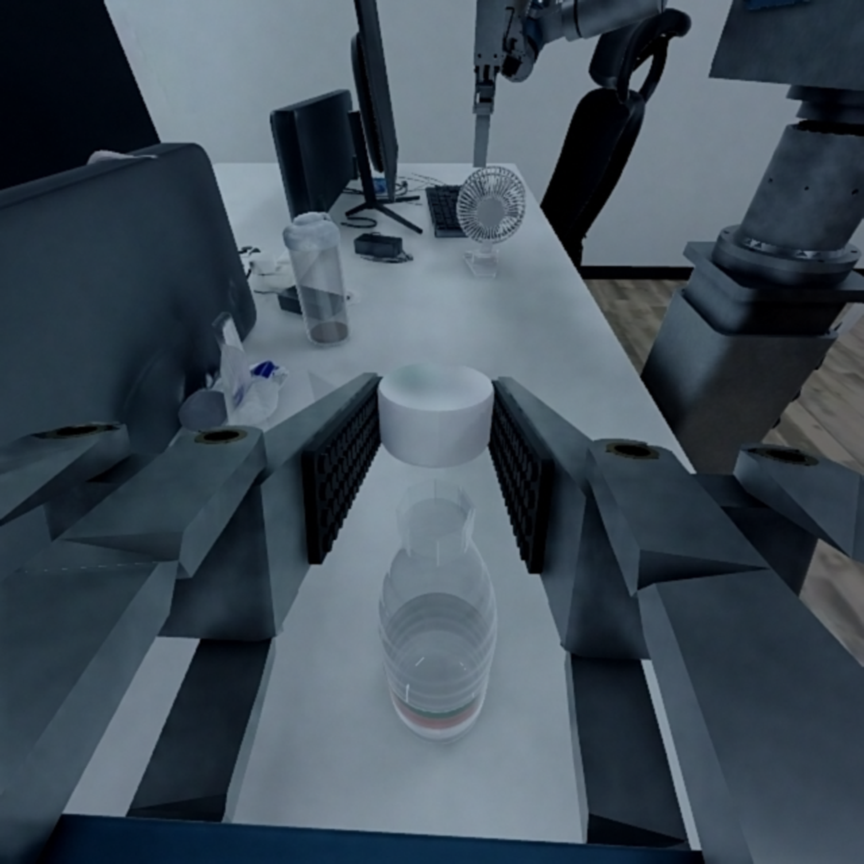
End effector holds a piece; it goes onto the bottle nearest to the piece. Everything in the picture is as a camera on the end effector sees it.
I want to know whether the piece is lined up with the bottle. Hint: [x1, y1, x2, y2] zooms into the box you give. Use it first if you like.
[290, 340, 540, 590]
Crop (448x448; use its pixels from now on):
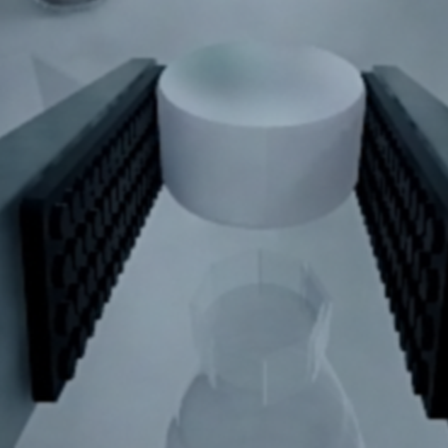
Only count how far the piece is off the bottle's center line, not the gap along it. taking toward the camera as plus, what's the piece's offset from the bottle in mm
-3.0 mm
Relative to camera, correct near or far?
Near
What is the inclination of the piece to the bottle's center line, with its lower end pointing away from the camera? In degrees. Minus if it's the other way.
-11
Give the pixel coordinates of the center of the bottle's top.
(260,301)
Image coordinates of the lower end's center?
(259,177)
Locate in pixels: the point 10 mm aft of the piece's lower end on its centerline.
(260,125)
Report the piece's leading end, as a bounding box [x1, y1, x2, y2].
[163, 131, 355, 233]
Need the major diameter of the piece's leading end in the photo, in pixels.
192
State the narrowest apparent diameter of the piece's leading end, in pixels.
103
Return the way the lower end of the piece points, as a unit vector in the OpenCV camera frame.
[-0.02, 0.86, 0.52]
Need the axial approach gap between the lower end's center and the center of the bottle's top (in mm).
30.5
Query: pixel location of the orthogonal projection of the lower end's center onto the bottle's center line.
(260,189)
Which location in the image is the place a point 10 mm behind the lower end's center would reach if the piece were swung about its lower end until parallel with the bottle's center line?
(259,132)
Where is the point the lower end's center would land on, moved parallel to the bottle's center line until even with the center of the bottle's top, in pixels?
(259,289)
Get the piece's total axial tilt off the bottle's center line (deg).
11
